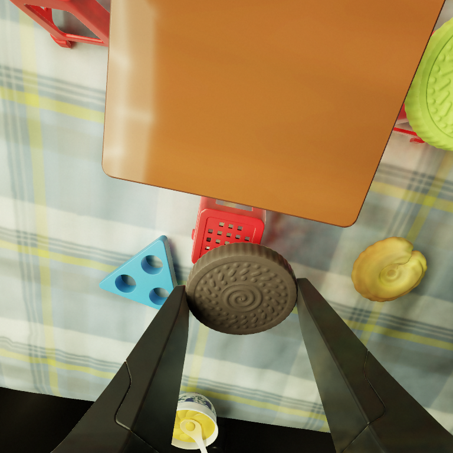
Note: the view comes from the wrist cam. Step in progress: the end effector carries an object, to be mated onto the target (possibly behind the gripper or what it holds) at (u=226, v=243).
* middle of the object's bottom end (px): (240, 285)
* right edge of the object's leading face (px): (294, 285)
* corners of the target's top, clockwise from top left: (199, 205), (267, 219), (251, 278), (189, 266)
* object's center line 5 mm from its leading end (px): (241, 293)
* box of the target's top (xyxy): [189, 205, 267, 278]
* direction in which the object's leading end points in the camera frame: [0.02, -0.50, 0.87]
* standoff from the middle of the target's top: 6 mm
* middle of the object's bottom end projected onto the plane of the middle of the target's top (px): (240, 277)
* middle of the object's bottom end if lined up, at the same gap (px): (226, 250)
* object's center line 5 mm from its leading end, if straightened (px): (241, 291)
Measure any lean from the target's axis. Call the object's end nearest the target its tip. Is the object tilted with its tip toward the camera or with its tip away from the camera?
It's tilted 11° with its tip toward the camera.
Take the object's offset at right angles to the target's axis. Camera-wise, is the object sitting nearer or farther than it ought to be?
farther
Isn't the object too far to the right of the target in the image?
Yes
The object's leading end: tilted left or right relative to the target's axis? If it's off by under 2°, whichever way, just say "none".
none
